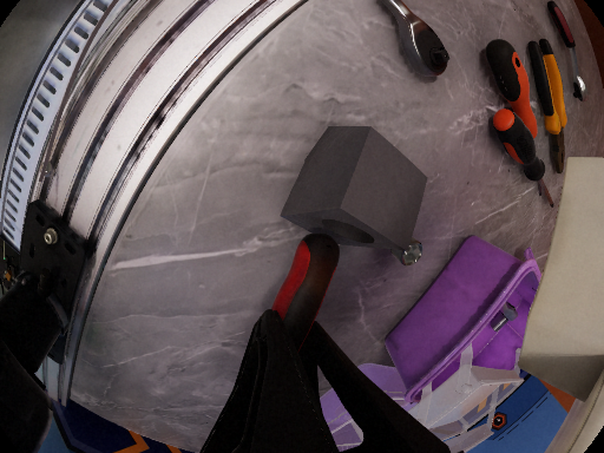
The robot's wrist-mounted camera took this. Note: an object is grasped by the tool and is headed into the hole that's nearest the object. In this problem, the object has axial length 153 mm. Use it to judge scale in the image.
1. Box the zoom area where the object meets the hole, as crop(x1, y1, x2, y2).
crop(210, 190, 400, 380)
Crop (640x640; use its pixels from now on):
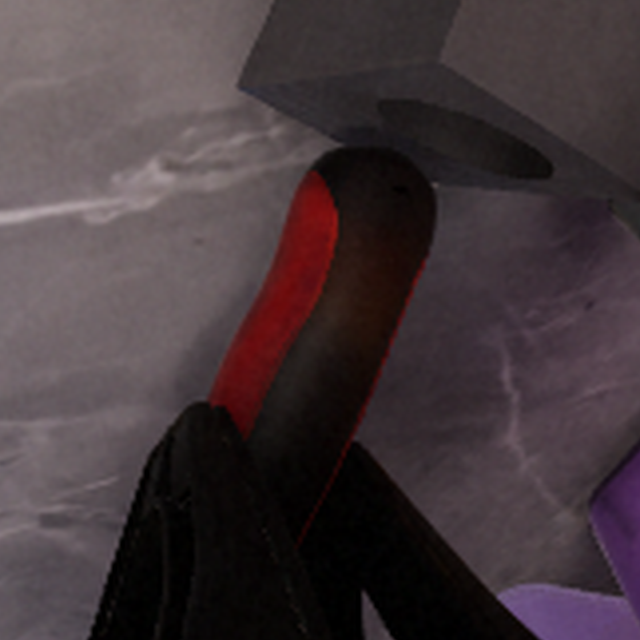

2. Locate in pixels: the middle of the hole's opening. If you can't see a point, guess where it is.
(464, 141)

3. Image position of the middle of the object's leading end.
(389, 155)

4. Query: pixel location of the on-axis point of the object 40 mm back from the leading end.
(276, 427)

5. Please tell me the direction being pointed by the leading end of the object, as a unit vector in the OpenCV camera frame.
[0.38, -0.89, 0.25]

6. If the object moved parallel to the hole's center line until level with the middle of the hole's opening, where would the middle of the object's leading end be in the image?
(399, 129)

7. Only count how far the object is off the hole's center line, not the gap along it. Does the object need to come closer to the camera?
Yes.

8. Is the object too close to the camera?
No.

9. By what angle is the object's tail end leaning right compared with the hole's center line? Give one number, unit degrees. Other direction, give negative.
0.7

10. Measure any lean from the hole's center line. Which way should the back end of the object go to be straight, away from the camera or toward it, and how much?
Away from the camera, 3.1 degrees.

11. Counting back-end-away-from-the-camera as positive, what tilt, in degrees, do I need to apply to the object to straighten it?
3.1 degrees
